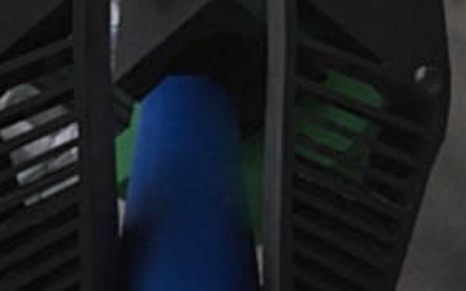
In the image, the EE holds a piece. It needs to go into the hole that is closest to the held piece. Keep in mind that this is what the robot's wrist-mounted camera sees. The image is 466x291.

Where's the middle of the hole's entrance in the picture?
[221, 81]

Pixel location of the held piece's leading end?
[188, 116]

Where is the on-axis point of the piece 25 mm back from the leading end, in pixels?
[187, 175]

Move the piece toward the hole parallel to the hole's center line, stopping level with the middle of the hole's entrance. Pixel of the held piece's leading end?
[187, 96]

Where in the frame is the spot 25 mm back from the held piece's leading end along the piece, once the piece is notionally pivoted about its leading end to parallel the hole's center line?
[191, 203]

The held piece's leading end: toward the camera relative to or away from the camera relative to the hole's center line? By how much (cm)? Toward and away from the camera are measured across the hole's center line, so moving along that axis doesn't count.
away, 0.39 cm

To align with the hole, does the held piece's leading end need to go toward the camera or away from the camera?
toward

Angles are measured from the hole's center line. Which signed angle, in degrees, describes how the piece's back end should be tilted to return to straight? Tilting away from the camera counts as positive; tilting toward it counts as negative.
+16.2°

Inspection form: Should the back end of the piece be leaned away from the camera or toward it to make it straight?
The back end should be leaned 16.2° away from the camera.

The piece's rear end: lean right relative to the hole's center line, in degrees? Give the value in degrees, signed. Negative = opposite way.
-0.7
